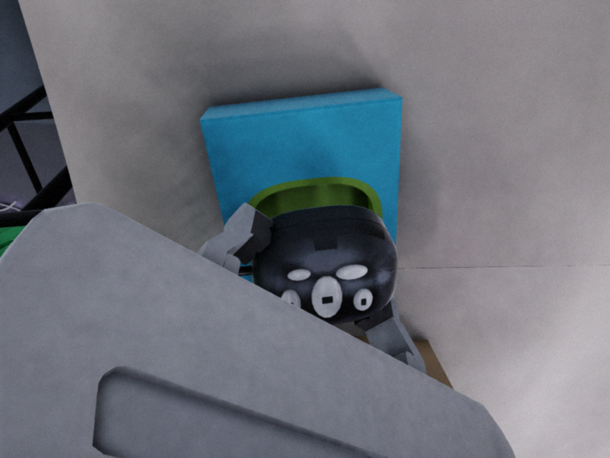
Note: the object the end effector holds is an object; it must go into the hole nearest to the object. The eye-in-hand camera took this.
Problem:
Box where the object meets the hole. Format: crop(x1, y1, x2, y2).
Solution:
crop(140, 110, 380, 350)
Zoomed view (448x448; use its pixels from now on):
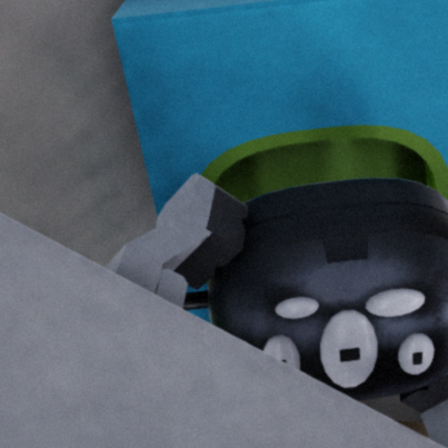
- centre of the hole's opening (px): (324, 230)
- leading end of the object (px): (336, 265)
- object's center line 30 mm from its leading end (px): (353, 343)
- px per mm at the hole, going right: 3.4
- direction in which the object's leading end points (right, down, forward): [-0.10, -0.55, 0.83]
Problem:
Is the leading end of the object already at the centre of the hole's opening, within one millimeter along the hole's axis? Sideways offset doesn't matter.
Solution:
no
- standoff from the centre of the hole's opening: 20.7 mm
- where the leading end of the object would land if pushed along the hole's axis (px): (327, 226)
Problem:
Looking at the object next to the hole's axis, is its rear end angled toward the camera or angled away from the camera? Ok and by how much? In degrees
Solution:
away, 4°
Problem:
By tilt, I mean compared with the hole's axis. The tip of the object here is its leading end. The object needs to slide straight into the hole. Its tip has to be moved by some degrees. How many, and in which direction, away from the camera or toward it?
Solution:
4 degrees, away from the camera.
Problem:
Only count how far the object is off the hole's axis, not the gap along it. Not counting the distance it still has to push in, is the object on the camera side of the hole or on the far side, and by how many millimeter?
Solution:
On the camera side, 0.9 mm.
